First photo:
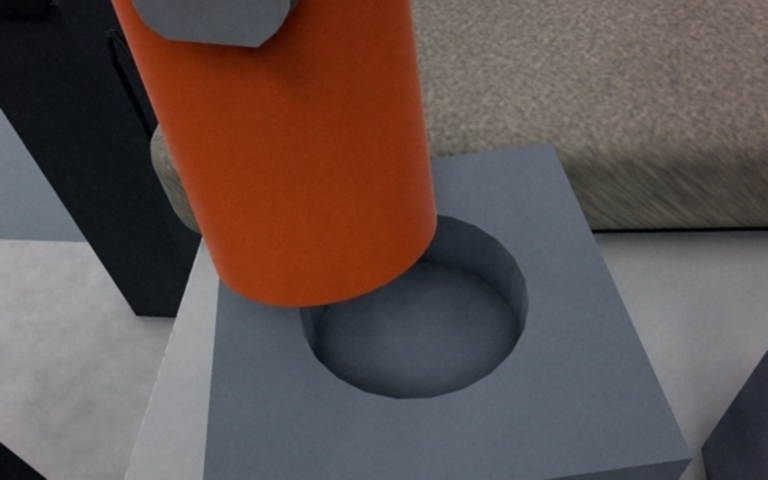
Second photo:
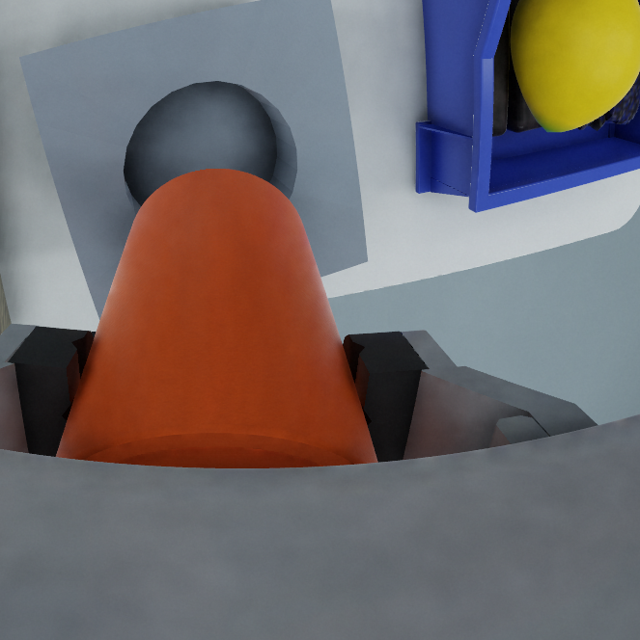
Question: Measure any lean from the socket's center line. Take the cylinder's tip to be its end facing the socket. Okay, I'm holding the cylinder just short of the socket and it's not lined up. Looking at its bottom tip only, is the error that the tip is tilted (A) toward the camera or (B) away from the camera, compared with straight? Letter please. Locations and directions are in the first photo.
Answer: A
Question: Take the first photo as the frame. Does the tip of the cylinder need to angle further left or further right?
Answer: Further left
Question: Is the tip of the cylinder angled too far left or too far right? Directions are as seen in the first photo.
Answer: Too far right
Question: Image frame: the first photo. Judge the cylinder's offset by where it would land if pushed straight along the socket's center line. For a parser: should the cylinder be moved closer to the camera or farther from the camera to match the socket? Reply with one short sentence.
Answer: It should be moved closer to the camera.
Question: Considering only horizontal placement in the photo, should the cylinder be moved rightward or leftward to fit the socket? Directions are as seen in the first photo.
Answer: It should be moved rightward.
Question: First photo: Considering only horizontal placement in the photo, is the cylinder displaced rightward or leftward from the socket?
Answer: It's displaced leftward.
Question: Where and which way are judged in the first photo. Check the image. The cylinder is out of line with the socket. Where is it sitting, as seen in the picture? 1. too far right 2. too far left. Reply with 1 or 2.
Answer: 2
